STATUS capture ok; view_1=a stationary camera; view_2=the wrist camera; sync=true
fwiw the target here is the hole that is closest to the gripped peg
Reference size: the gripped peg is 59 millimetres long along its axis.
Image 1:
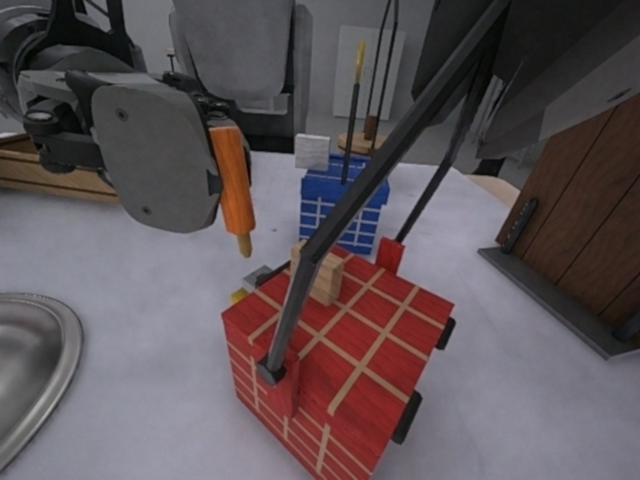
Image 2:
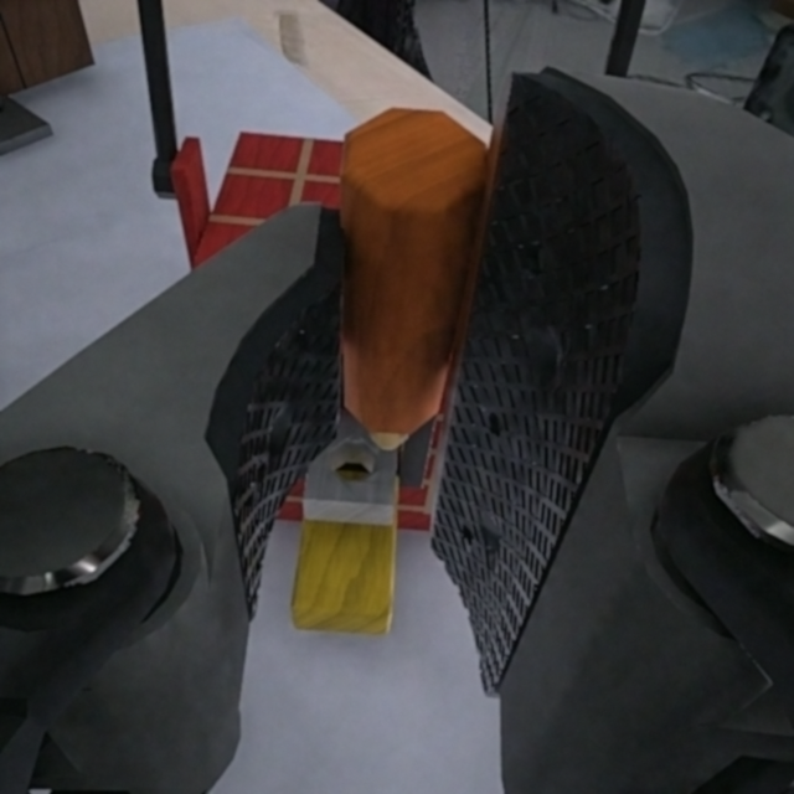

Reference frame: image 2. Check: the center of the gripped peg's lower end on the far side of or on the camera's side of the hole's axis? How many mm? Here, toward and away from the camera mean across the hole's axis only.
5.6 mm to the camera's side

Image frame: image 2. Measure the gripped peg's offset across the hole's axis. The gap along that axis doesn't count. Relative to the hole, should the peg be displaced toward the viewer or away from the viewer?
Away from the viewer

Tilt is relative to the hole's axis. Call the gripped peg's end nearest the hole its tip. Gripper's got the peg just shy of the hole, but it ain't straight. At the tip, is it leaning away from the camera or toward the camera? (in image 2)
Away

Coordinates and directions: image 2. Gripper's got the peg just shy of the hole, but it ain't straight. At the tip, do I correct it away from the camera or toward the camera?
Toward

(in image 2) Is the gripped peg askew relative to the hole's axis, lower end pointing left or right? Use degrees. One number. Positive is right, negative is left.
1

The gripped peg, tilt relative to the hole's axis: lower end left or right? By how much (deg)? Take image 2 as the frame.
1 degree right
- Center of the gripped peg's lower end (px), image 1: (247, 256)
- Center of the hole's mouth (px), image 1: (265, 278)
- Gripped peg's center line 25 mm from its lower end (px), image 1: (237, 209)
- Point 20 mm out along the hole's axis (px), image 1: (263, 247)
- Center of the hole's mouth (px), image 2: (353, 460)
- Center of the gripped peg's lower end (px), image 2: (387, 441)
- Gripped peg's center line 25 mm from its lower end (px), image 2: (395, 358)
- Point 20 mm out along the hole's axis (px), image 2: (356, 390)
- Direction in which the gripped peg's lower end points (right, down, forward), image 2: [-0.05, 0.49, 0.87]
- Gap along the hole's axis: 14.6 mm
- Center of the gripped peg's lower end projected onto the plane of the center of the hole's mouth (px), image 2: (382, 489)
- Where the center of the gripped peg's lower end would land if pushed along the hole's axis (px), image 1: (249, 279)
